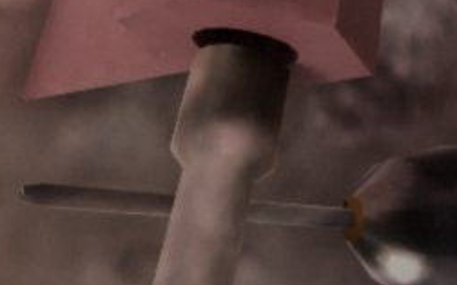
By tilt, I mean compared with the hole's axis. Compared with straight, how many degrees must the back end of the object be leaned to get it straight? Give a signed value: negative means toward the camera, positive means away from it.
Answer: +9°
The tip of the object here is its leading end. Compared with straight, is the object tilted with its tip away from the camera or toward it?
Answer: It's tilted with its tip away from the camera.
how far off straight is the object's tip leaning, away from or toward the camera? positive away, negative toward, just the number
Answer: +9°
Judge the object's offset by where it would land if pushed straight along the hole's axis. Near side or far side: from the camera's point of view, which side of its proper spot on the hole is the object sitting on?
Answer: Far side
